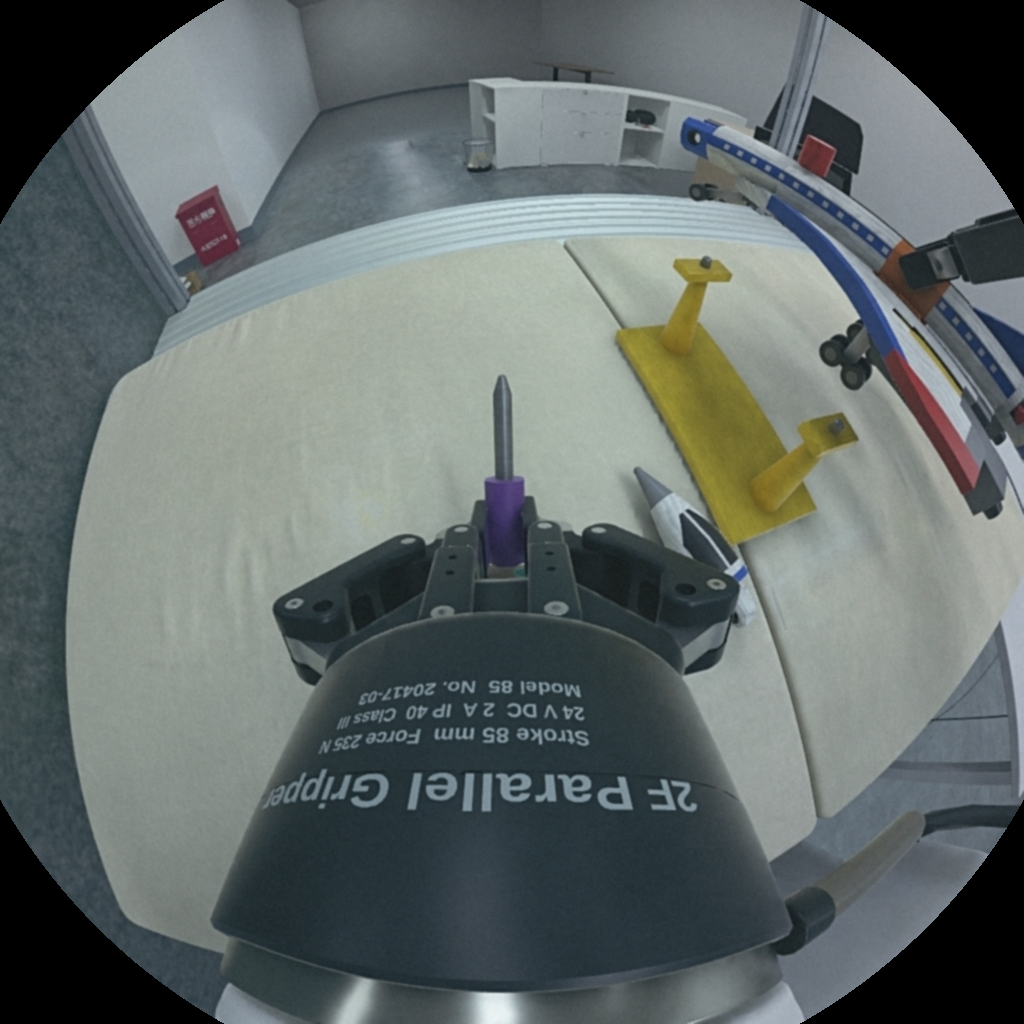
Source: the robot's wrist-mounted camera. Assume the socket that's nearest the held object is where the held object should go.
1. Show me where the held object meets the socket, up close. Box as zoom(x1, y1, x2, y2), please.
zoom(390, 410, 600, 620)
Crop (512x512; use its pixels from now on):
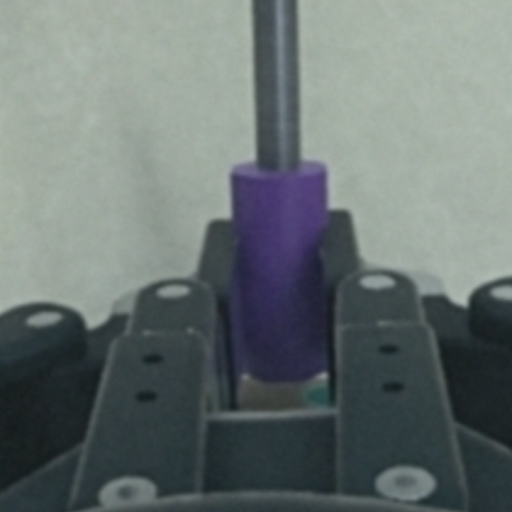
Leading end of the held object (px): [284, 365]
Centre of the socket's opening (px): [355, 395]
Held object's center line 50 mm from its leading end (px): [277, 99]
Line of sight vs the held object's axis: 67 deg
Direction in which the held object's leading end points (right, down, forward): [0.02, 0.96, 0.27]
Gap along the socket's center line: 6 mm
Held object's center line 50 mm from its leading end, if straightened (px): [284, 97]
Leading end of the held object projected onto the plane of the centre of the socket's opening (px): [284, 395]
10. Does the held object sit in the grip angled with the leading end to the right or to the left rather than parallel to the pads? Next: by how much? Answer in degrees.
Left, 1 deg
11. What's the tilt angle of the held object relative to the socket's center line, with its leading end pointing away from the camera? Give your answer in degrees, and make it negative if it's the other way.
9
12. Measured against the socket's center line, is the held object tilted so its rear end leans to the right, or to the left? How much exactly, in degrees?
Left, 1 deg
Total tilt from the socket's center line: 10 deg
